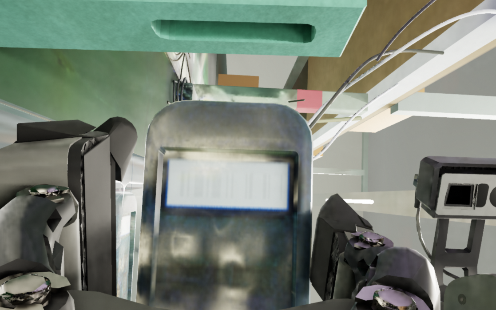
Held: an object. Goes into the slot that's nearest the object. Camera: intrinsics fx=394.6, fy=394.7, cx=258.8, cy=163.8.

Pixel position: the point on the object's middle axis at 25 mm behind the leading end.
(228, 179)

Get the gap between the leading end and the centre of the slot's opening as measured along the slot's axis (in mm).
25.9

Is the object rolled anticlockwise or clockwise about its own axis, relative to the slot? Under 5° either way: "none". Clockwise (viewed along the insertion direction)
none

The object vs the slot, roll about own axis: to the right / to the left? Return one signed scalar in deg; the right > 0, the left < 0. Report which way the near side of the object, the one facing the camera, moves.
2

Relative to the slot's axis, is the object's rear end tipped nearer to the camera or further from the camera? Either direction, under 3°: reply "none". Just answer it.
none

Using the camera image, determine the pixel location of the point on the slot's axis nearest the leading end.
(230, 106)

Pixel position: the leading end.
(231, 103)

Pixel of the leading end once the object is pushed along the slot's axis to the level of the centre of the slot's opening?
(235, 27)

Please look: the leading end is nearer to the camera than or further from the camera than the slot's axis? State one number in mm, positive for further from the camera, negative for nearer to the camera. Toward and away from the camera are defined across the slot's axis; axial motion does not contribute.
-3.7

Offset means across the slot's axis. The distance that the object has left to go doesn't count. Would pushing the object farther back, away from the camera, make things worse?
No

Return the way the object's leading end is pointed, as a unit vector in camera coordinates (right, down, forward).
[0.03, -0.99, 0.11]
